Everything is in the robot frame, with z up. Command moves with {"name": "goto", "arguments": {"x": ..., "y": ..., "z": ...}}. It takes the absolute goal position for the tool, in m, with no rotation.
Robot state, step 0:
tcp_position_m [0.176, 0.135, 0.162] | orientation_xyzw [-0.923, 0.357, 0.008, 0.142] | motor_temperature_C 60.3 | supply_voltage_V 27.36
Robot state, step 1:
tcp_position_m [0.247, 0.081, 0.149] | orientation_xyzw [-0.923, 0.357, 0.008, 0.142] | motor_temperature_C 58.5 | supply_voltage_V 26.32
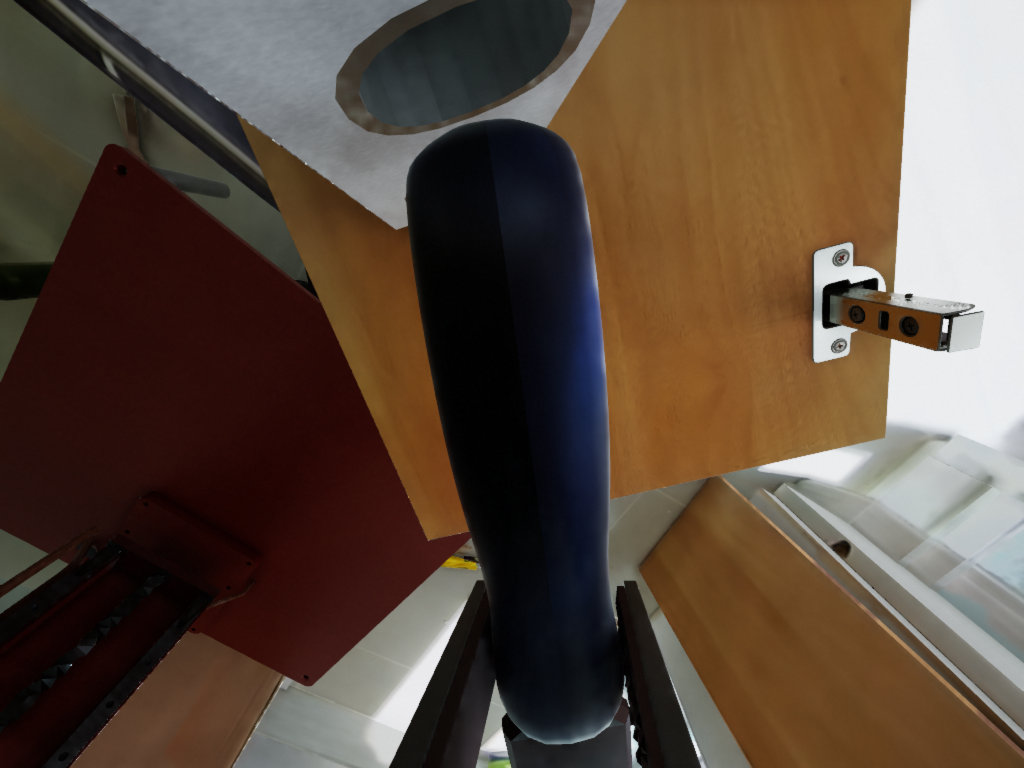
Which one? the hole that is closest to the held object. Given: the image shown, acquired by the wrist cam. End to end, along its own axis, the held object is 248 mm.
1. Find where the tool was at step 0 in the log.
[0.176, 0.135, 0.162]
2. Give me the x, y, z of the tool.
[0.247, 0.081, 0.149]
